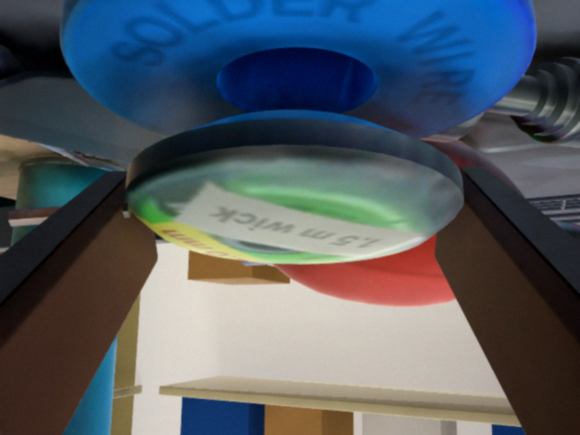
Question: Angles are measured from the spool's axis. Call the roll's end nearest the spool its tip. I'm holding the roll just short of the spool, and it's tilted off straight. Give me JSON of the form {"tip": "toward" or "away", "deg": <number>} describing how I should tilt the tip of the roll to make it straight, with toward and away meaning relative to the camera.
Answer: {"tip": "toward", "deg": 6}
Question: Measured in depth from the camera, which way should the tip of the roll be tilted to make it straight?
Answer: Toward the camera
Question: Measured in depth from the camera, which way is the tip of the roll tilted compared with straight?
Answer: Away from the camera
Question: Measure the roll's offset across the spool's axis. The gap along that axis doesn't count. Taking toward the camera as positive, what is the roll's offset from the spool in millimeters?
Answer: -13.3 mm
